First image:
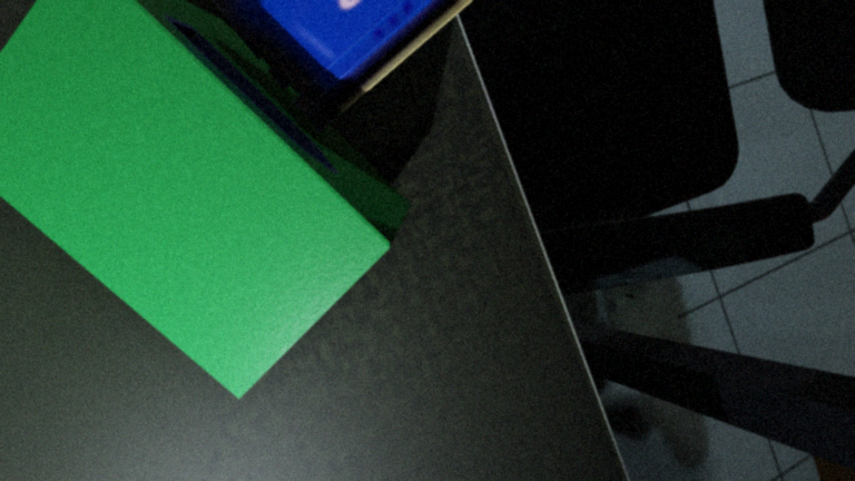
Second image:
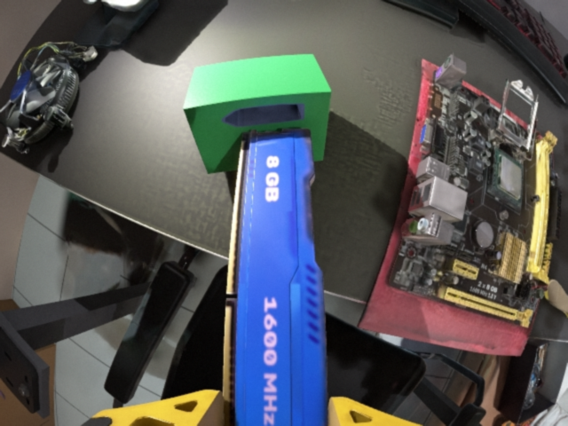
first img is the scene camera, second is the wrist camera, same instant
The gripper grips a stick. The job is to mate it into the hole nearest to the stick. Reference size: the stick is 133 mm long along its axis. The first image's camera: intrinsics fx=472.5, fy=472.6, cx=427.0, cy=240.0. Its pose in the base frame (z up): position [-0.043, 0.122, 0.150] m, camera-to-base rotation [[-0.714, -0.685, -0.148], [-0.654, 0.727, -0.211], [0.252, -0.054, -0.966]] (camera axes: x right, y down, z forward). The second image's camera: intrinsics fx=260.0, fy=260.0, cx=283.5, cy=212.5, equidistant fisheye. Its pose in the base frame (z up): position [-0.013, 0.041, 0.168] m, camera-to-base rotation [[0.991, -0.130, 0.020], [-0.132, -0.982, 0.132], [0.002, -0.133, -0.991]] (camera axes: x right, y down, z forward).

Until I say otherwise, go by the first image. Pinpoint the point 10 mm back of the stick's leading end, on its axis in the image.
[302, 35]

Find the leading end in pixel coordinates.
[266, 68]

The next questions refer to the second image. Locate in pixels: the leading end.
[276, 131]

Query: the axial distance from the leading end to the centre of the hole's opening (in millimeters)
3.7

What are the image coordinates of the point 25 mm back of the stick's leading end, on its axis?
[275, 171]

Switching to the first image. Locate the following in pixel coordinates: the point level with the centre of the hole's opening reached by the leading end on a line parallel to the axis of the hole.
[255, 82]

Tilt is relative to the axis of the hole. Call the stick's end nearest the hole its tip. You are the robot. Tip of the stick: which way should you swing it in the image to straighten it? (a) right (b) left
a

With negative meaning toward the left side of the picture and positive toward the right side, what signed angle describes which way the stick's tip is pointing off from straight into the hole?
-7°

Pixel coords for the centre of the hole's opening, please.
[259, 98]

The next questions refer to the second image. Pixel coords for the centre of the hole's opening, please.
[263, 115]

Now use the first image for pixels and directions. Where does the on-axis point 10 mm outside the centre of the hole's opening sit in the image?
[293, 58]

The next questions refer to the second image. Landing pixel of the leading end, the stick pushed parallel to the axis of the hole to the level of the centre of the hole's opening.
[275, 127]

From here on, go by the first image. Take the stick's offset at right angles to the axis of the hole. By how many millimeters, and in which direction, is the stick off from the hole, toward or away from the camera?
9.8 mm away from the camera

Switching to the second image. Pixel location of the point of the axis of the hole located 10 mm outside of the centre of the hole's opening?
[264, 128]

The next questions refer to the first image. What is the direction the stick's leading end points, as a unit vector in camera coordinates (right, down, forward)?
[-0.78, 0.61, 0.15]

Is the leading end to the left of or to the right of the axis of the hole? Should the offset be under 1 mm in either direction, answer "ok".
left

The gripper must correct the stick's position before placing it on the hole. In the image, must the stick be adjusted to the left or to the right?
To the right

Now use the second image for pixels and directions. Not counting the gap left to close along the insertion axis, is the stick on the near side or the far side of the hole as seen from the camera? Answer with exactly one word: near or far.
far

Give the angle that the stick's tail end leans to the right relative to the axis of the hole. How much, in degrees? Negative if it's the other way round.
-7

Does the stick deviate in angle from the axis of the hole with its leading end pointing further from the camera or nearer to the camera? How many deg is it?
1° nearer

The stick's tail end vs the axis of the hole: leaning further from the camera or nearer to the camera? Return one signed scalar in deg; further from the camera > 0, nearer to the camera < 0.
1
